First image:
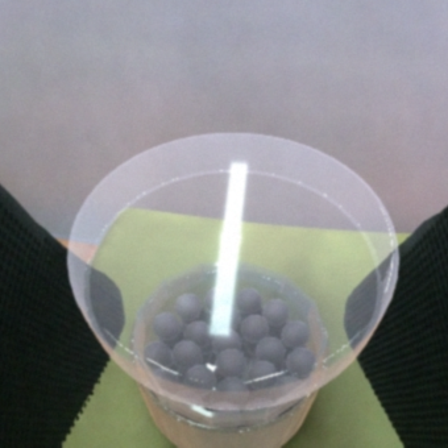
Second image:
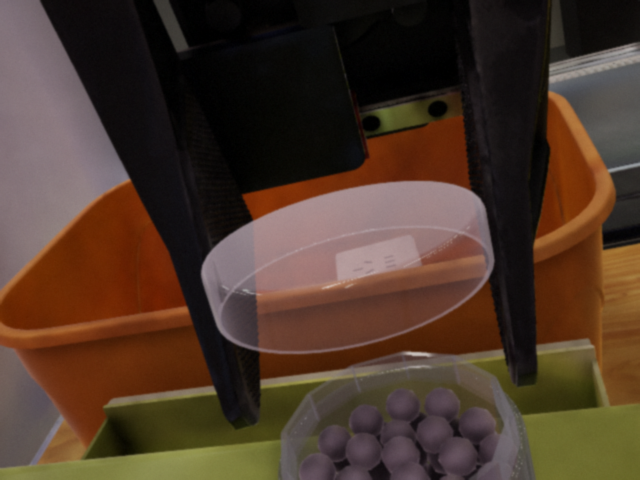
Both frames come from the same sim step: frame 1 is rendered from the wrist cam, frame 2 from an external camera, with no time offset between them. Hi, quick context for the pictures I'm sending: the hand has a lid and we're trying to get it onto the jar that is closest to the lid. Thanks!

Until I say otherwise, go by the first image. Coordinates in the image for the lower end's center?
(233, 263)
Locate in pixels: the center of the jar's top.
(229, 329)
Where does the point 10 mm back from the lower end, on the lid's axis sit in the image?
(233, 230)
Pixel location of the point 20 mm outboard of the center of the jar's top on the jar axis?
(230, 282)
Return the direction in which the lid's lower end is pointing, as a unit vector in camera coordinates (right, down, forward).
[-0.03, 0.84, 0.54]
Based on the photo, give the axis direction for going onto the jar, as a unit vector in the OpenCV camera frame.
[-0.05, 0.89, 0.45]
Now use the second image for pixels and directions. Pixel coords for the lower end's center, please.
(351, 280)
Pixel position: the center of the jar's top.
(391, 424)
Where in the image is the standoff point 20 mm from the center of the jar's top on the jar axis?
(370, 352)
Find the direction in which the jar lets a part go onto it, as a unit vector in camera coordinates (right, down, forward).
[0.27, 0.87, 0.42]
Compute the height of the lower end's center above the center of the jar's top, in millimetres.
34.2 mm
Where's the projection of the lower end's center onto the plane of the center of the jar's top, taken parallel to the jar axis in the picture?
(388, 404)
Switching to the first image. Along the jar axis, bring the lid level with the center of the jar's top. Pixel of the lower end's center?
(230, 350)
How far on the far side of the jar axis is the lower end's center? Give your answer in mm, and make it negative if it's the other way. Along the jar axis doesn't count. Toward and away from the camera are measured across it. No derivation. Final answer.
-7.0
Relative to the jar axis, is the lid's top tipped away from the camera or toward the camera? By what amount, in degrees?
toward, 6.2 degrees
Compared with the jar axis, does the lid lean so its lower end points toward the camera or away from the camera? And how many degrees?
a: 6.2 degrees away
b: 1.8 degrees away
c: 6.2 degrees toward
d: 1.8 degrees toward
a
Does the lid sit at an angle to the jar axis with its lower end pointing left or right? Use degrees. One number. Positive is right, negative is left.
+1.4
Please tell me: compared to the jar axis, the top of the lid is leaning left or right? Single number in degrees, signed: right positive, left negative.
-1.4
